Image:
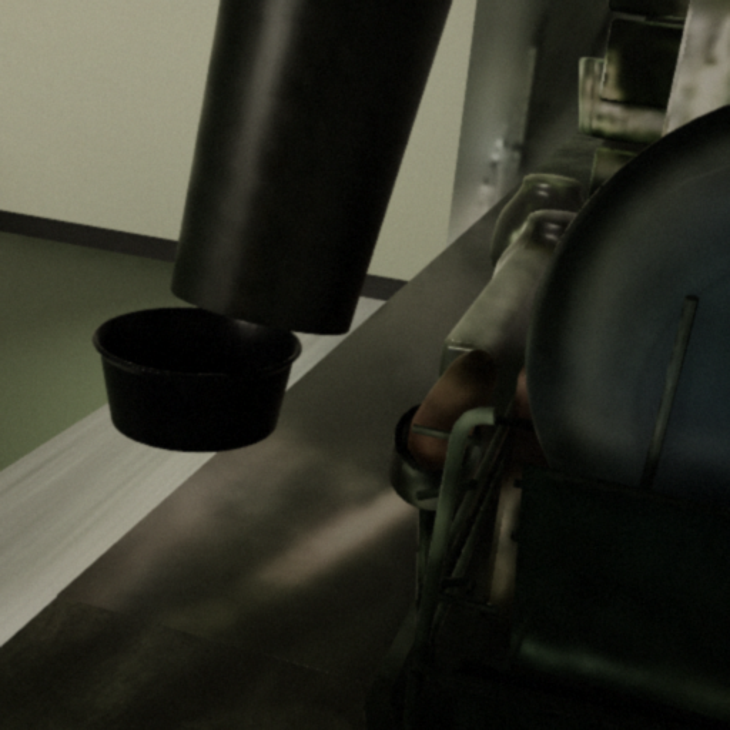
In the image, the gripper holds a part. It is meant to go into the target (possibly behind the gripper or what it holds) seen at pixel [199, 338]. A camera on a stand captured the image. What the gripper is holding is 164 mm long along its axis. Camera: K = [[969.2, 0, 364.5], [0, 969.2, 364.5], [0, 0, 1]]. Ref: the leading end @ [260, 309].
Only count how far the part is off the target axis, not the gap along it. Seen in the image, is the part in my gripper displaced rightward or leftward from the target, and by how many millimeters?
Rightward, 24 mm

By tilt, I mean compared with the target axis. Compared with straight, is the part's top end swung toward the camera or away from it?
The top end is swung away from the camera.

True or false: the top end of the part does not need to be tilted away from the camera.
True

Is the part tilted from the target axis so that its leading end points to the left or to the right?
left

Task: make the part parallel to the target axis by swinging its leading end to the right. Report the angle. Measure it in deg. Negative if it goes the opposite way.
9.8
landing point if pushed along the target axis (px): [257, 363]
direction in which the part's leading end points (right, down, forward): [-0.24, 0.95, 0.18]

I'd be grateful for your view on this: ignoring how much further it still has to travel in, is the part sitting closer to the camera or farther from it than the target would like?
closer
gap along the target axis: 22 mm
